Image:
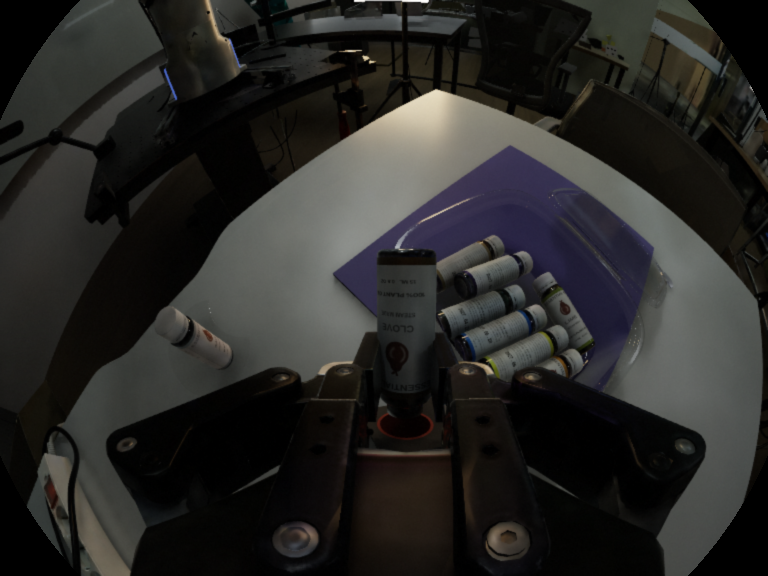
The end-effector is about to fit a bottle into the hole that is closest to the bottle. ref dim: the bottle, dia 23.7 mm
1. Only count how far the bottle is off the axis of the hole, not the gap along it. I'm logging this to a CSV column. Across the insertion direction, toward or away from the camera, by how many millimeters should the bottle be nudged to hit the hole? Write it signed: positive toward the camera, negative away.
-7.4

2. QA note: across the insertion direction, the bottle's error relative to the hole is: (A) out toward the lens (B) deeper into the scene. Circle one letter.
A

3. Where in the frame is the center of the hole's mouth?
(405, 423)

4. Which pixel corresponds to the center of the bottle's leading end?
(404, 409)

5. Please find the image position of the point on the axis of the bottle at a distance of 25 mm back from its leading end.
(405, 358)

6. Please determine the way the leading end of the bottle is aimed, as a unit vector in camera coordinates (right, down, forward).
[0.00, 0.99, 0.10]

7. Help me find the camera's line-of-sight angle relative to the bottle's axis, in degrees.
60

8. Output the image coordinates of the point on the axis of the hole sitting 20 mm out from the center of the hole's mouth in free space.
(407, 387)

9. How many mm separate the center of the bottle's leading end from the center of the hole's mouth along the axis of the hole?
12.3 mm

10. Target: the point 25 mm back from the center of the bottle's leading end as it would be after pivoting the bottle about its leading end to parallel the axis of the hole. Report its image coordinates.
(407, 358)

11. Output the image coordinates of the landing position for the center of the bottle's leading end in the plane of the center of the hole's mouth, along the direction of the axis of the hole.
(403, 432)

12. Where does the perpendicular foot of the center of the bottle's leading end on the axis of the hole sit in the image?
(406, 402)
